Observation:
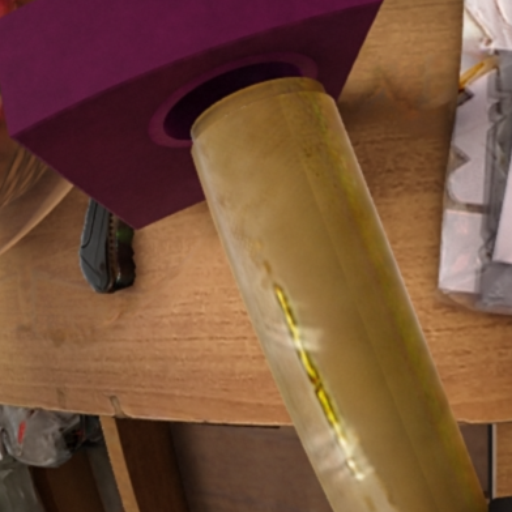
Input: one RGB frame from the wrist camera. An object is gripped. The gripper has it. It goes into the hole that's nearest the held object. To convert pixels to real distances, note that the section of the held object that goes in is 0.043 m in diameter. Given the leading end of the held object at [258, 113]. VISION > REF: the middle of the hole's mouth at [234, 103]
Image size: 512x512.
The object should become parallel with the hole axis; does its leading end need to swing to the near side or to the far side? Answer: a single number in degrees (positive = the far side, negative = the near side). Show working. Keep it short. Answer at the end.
If it were straight, the object would be seen about 69° from end-on
It's seen about 69° from end-on
Its back end leans 69 - 69 = 0°
Final answer: 0

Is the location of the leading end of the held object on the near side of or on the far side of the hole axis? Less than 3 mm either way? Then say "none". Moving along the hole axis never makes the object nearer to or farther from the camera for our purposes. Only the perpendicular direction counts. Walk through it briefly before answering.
Leading end at [258, 113], hole at [234, 103]
Gap along the axis ≈ 8.3 mm
Pushed straight in, it lands at [248, 89]
Its miss has a component of 7.5 px to the near side
Scale that way ≈ 1.28 px/mm
Offset = 7.5 / 1.28 = 5.9 mm
Final answer: Near side

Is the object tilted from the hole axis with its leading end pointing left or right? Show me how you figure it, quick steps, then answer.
Leading end at [258, 113]
50 mm back along its center line: [317, 276]
If it were straight, that would be at [324, 273]
The difference has a component of 8.1 px left
At about 3.63 px/mm, that's 8.1 / 3.63 = 2.2 mm
Its back end leans asin(2.2 / 50) = 3° that way, so its leading end points right
Final answer: Right
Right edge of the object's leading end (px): [324, 90]
